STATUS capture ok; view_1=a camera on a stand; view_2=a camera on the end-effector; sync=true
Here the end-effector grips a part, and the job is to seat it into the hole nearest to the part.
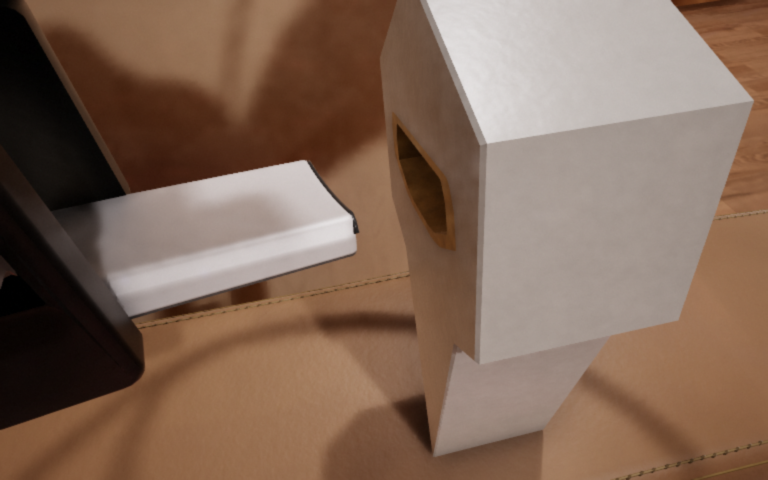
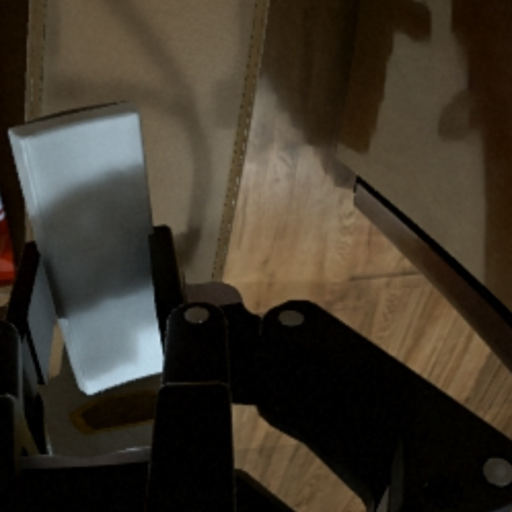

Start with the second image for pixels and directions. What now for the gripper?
Swing the part's rear end 11° right and 7° farther from the camera, pivoting on its leading end. Move the part 3.1 mm right. Then push it straight in.
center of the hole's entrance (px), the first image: (418, 180)
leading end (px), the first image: (333, 203)
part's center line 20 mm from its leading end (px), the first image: (222, 230)
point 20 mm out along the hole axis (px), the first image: (316, 198)
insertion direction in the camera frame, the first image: [0.98, -0.18, 0.12]
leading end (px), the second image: (124, 376)
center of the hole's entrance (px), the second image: (130, 409)
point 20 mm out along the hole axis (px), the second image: (134, 369)
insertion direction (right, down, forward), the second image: [-0.09, 0.90, 0.43]
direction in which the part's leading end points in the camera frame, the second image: [0.11, 0.85, 0.52]
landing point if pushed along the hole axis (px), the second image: (121, 410)
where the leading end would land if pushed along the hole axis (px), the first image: (422, 188)
